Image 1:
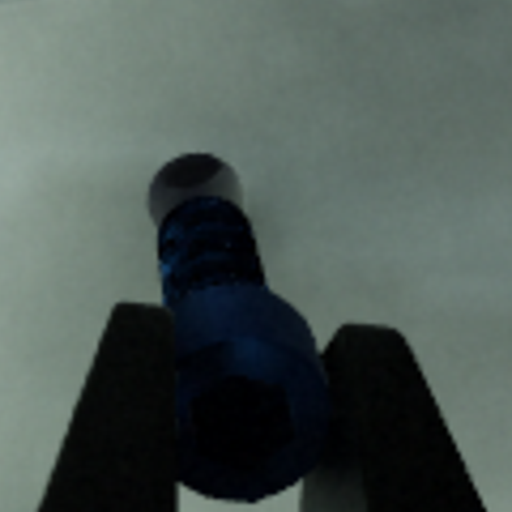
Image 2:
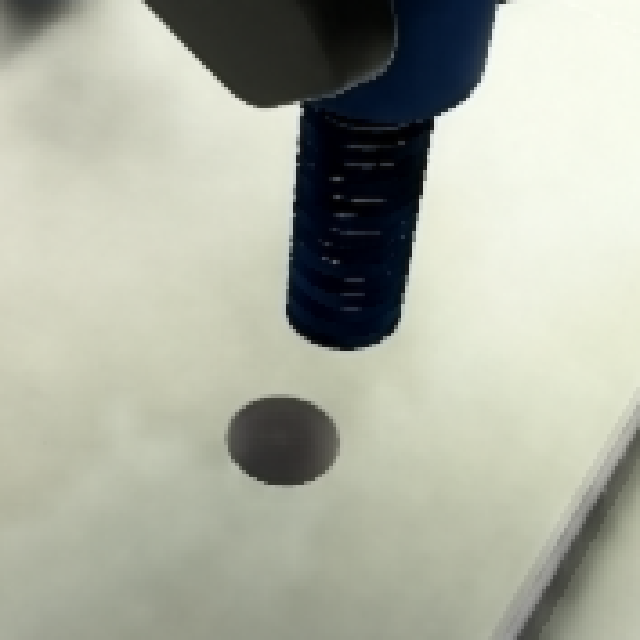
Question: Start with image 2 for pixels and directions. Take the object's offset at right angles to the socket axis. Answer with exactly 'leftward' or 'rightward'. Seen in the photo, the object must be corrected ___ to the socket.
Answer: leftward

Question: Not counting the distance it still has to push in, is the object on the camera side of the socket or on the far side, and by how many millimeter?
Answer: On the camera side, 1.3 mm.
